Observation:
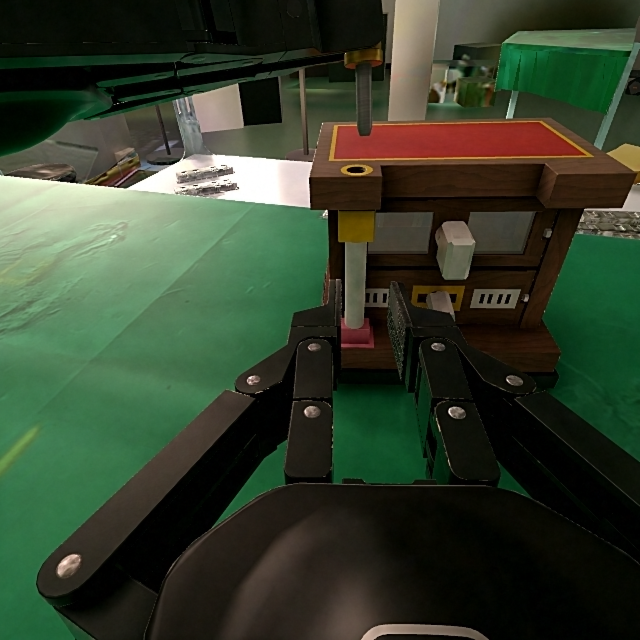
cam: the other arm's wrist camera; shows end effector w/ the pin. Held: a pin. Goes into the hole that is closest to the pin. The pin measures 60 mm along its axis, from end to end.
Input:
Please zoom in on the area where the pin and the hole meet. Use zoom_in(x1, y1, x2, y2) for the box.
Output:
zoom_in(280, 50, 460, 230)
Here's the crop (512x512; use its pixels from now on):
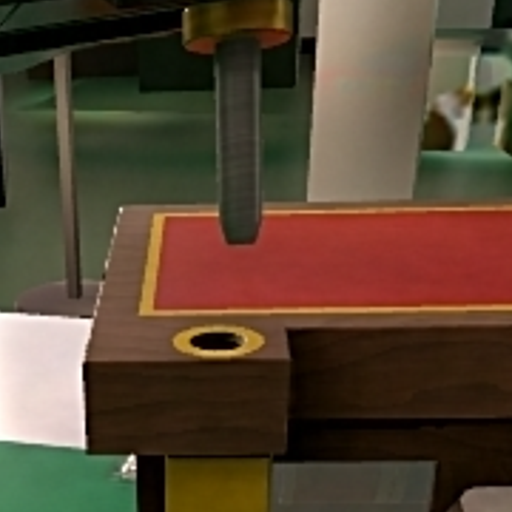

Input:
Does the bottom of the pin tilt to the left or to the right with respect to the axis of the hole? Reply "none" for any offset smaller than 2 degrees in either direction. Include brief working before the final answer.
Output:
Bottom at (241, 244)
20 mm back along its center line: (238, 78)
If it were straight, that would be at (246, 77)
The difference has a component of 8.5 px to the left
At about 7.79 px/mm, that's 8.5 / 7.79 = 1.1 mm
Its back end leans asin(1.1 / 20) = 3° that way, so its bottom points to the right
Final answer: right

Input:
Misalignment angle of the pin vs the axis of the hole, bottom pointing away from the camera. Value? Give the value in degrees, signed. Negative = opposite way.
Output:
-16

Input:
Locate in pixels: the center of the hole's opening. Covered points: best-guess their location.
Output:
(218, 340)

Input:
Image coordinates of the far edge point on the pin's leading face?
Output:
(241, 245)

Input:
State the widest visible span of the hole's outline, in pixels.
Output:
50

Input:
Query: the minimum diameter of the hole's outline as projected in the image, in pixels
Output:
17

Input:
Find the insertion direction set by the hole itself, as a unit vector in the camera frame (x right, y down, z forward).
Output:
[0.03, 0.78, 0.62]

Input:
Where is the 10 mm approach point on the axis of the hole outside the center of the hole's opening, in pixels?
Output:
(219, 267)

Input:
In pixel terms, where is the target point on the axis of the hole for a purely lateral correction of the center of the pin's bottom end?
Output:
(220, 248)

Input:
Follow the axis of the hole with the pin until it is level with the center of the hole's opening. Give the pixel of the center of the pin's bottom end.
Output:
(238, 336)
